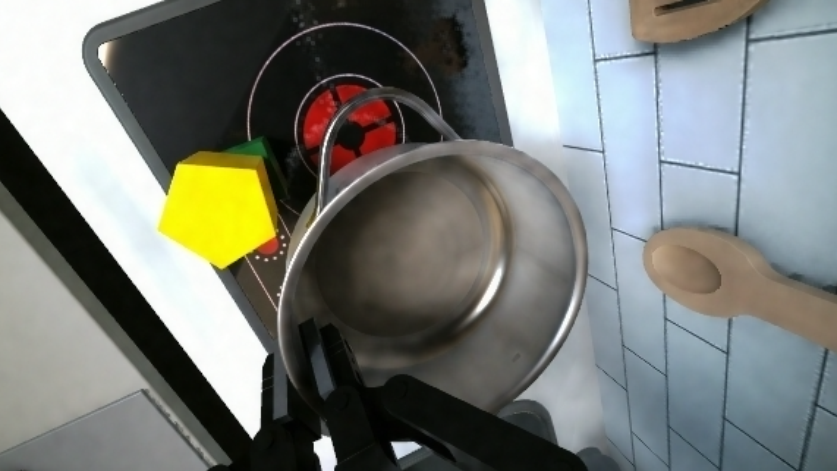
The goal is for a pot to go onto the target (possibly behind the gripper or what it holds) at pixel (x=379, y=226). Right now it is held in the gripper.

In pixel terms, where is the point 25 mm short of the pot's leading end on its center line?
(423, 282)
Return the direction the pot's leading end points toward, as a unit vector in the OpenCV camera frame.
[-0.31, -0.38, 0.87]
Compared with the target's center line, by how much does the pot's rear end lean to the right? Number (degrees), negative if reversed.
3
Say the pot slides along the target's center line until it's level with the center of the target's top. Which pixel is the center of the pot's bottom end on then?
(378, 226)
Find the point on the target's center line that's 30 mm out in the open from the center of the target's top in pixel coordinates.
(391, 241)
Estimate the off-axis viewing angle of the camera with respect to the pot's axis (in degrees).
30 degrees
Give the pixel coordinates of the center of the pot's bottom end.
(404, 260)
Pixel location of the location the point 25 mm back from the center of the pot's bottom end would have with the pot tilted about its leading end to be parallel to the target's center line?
(420, 281)
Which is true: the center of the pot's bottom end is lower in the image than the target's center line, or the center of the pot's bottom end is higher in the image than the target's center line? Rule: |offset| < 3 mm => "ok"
ok
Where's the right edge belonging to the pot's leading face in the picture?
(494, 249)
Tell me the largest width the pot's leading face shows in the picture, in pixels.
208 px
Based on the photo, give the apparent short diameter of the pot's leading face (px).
181 px
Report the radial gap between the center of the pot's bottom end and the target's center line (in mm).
1 mm
